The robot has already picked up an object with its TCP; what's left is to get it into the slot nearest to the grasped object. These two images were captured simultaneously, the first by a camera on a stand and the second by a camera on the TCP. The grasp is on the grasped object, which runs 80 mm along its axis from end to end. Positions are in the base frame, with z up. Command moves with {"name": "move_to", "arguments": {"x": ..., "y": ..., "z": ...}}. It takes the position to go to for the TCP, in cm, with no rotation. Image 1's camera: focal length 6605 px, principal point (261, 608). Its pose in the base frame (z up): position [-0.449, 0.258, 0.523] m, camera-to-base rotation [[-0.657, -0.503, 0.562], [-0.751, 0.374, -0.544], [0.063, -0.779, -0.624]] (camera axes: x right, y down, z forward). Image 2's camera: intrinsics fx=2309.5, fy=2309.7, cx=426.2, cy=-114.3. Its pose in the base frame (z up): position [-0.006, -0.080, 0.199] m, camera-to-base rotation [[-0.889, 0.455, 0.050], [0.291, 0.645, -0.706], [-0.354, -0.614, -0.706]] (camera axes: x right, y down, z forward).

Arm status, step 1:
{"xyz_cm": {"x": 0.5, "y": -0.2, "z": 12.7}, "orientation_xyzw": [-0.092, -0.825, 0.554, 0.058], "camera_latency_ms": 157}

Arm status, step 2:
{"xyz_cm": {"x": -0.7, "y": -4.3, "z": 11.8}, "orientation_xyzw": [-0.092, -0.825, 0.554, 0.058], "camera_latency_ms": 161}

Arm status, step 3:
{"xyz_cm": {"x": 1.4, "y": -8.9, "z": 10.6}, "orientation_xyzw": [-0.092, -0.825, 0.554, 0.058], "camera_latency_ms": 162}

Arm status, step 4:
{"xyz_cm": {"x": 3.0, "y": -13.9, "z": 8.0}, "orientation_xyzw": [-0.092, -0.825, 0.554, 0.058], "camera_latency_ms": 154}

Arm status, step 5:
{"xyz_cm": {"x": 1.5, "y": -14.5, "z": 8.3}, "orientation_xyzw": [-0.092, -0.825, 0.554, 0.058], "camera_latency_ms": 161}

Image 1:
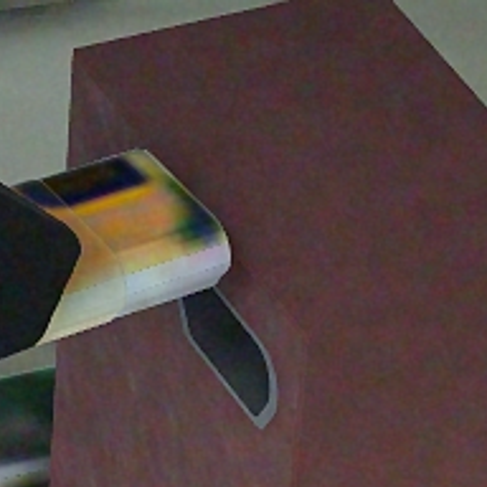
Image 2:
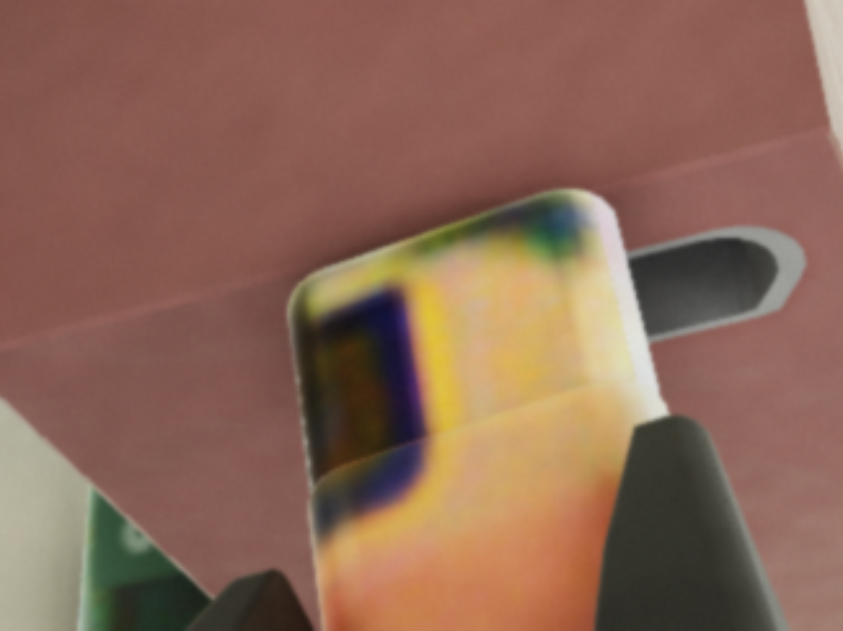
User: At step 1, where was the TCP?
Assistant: {"x": 0.5, "y": -0.2, "z": 12.7}
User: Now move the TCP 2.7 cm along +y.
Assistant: {"name": "move_to", "arguments": {"x": 1.5, "y": -11.8, "z": 8.3}}
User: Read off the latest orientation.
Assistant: [-0.092, -0.825, 0.554, 0.058]
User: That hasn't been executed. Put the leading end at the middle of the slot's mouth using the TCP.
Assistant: {"name": "move_to", "arguments": {"x": 0.8, "y": -14.6, "z": 6.9}}
